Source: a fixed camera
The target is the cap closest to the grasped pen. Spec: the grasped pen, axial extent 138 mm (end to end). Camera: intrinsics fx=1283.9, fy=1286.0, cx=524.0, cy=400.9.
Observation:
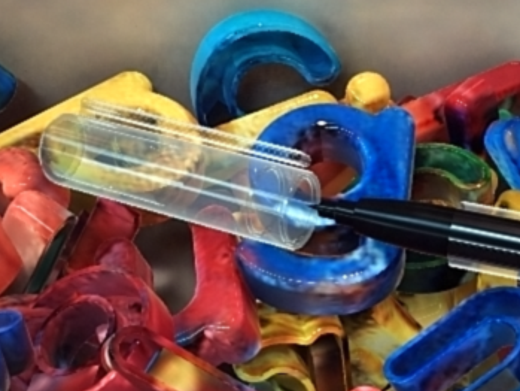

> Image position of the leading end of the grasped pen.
(305, 205)
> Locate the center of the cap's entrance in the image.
(302, 211)
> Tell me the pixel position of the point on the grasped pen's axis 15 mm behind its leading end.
(420, 226)
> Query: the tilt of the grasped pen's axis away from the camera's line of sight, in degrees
71
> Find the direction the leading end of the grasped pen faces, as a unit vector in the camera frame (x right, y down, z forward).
[-0.97, -0.20, 0.13]
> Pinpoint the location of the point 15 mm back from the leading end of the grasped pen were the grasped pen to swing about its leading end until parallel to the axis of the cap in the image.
(414, 233)
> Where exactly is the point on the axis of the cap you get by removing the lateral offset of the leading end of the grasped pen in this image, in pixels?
(312, 213)
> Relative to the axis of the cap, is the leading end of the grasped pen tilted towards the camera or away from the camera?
Towards
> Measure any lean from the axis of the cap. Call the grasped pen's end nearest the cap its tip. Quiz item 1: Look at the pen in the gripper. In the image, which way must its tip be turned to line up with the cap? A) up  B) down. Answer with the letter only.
A
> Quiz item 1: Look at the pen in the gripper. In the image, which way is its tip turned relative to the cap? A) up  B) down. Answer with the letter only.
B
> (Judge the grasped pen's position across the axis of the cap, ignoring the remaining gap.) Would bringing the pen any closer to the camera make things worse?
Yes
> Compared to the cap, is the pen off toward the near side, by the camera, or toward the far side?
Toward the near side, 2.5 mm.
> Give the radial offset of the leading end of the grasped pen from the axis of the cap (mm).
2.6
